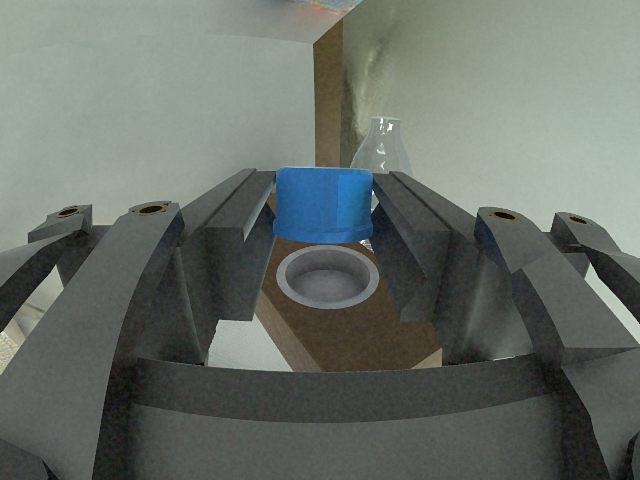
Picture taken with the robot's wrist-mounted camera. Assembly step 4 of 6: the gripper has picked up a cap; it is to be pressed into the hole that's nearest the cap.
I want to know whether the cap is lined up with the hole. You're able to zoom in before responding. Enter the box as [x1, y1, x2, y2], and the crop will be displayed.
[60, 100, 410, 450]
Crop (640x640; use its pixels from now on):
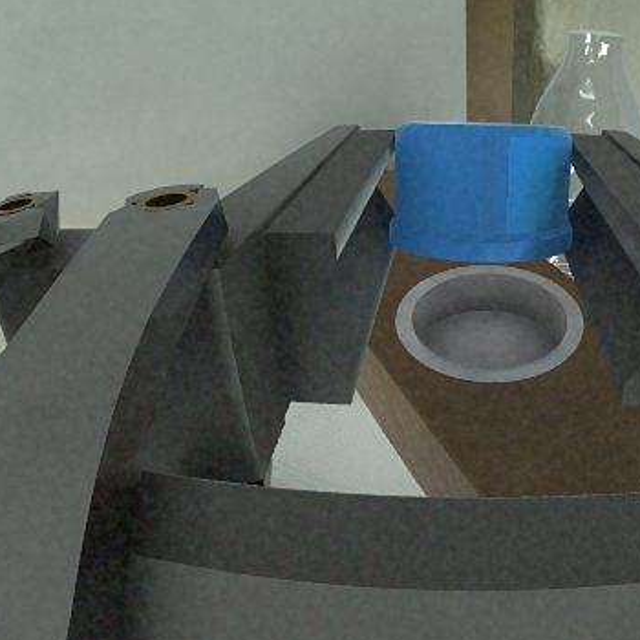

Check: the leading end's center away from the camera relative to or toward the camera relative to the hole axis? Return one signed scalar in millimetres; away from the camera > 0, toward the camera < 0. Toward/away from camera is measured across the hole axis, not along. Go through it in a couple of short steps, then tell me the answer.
Leading end at [480, 239], hole at [489, 316]
Gap along the axis ≈ 32.9 mm
Pushed straight in, it lands at [477, 372]
Its miss has a component of 56.6 px toward the camera
Scale that way ≈ 2.87 px/mm
Offset = 56.6 / 2.87 = 19.7 mm
Answer: -19.7

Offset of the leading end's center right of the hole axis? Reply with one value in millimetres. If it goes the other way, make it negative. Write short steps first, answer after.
Leading end at [480, 239], hole at [489, 316]
Gap along the axis ≈ 32.9 mm
Pushed straight in, it lands at [477, 372]
Its miss has a component of 10.4 px left
Scale that way ≈ 4.43 px/mm
Offset = 10.4 / 4.43 = 2.3 mm
Answer: -2.3

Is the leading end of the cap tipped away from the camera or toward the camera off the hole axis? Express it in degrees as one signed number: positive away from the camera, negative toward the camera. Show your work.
If it were straight, the cap would be seen about 59° from end-on
It's seen about 78° from end-on
Its back end leans 78 - 59 = 19° away from the camera, so its leading end points toward the camera
Answer: -19

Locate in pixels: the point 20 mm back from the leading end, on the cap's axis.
[483, 128]

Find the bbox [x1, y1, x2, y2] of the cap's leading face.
[389, 222, 571, 262]

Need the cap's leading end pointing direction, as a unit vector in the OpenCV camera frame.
[-0.03, 0.97, 0.24]

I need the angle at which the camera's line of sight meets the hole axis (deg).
52 degrees

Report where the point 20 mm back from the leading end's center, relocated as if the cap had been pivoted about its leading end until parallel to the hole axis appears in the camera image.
[482, 135]

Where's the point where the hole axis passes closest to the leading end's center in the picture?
[494, 192]
